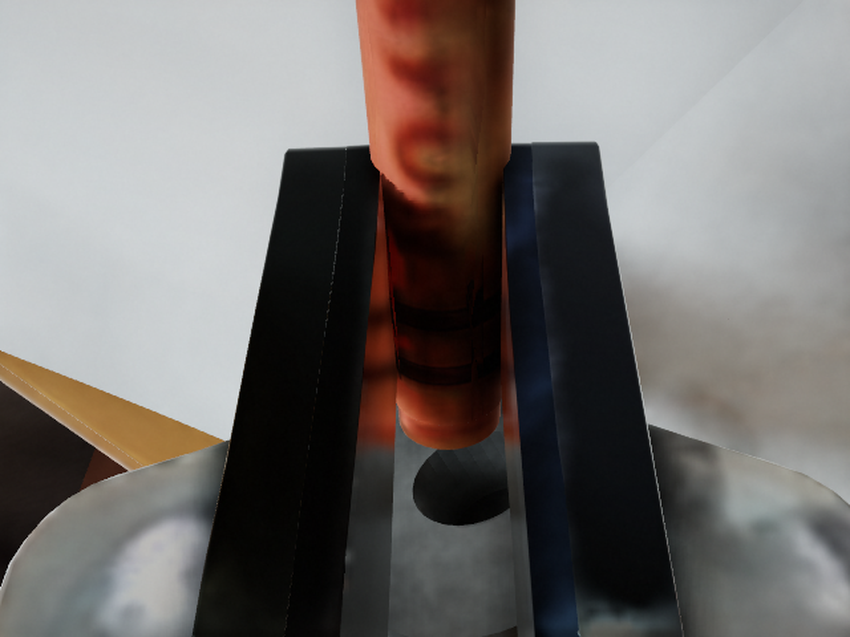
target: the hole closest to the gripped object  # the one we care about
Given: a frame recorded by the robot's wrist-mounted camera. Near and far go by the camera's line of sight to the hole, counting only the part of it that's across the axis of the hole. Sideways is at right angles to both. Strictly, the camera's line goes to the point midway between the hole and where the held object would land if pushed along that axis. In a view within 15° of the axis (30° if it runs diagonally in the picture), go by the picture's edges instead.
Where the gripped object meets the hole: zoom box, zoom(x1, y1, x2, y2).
zoom(160, 90, 640, 570)
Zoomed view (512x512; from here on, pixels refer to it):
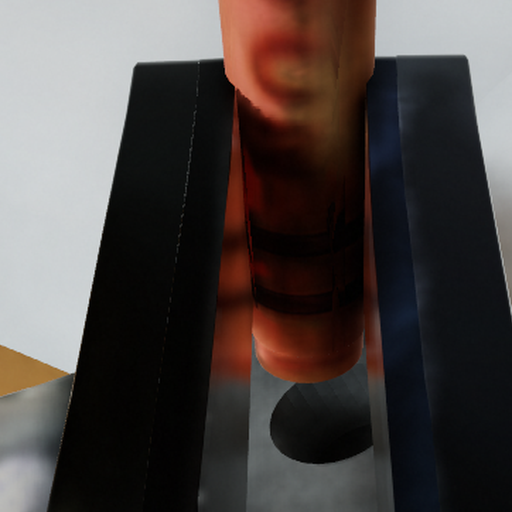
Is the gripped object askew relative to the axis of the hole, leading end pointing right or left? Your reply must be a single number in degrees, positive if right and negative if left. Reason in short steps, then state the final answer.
Leading end at (309, 352)
30 mm back along its center line: (298, 67)
If it were straight, that would be at (145, 93)
The difference has a component of 139.6 px right
At about 14.64 px/mm, that's 139.6 / 14.64 = 9.5 mm
Its rear end leans asin(9.5 / 30) = 18° that way, so its leading end points left
Answer: -18
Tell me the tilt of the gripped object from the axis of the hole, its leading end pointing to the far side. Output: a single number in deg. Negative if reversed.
10
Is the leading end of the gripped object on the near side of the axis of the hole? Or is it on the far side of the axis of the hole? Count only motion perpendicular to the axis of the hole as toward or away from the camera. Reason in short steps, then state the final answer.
Leading end at (309, 352), hole at (334, 411)
Gap along the axis ≈ 6.4 mm
Pushed straight in, it lands at (334, 392)
Its miss has a component of 15.4 px to the far side
Scale that way ≈ 8.26 px/mm
Offset = 15.4 / 8.26 = 1.9 mm
Answer: far side
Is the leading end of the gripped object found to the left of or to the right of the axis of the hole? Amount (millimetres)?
right, 1.0 mm
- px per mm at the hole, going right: 10.9
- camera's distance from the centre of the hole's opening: 8.9 cm
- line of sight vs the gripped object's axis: 39°
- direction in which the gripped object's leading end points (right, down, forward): [0.04, 0.71, 0.70]
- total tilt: 21°
